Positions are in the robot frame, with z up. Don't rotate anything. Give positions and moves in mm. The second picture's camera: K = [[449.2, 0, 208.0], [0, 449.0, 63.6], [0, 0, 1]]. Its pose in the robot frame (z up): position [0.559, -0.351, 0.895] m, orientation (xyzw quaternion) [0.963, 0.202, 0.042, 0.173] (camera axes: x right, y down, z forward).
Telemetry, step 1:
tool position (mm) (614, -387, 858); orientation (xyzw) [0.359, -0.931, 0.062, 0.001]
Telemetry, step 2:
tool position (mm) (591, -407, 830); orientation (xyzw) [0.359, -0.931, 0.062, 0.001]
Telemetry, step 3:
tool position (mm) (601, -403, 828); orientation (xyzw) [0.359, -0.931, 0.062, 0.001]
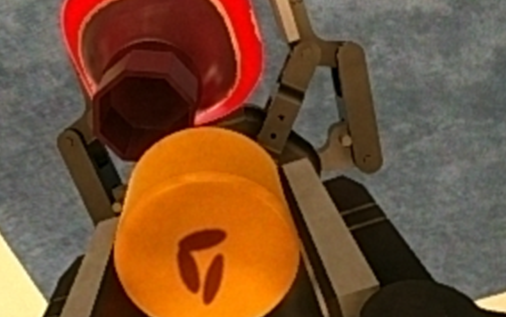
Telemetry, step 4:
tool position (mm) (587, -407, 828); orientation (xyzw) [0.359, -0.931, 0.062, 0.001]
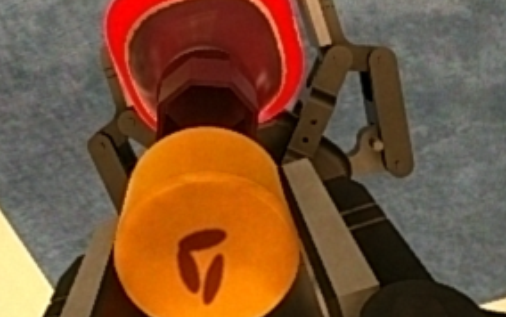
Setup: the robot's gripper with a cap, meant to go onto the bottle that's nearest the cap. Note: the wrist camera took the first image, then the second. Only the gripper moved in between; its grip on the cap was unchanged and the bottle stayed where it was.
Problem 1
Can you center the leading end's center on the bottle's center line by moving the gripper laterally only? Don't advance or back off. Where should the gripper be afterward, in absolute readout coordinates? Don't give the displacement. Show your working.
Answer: Now at (587, -407, 828)
Move by (-2, 5, 0)
x: 587 - 2 = 585
y: -407 + 5 = -402
z: 828 + 0 = 828
Answer: (585, -402, 828)
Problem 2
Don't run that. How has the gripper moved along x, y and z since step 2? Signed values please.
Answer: (-4, 0, -2)
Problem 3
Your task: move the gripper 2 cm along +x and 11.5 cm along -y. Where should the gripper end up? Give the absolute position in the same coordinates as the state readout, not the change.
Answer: (607, -522, 828)
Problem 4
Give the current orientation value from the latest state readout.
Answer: [0.359, -0.931, 0.062, 0.001]
